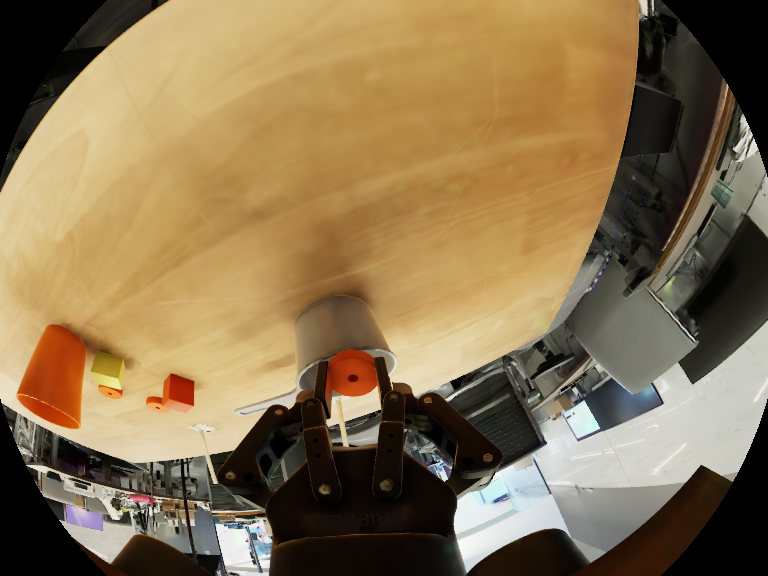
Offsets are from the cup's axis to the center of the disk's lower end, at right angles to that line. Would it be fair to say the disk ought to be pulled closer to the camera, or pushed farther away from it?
pushed
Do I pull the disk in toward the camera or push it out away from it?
Push it out away from the camera, 29.6 mm.
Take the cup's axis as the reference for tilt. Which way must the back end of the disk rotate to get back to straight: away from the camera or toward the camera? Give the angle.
Away from the camera, 26°
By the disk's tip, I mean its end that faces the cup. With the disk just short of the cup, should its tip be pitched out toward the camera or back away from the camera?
Out toward the camera
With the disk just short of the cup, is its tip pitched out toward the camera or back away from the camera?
Back away from the camera
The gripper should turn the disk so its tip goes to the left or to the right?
So the tip goes to the left.
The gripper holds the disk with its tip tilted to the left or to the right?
The tip is tilted to the right.
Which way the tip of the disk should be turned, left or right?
It should be turned to the left.
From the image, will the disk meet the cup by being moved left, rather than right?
Yes
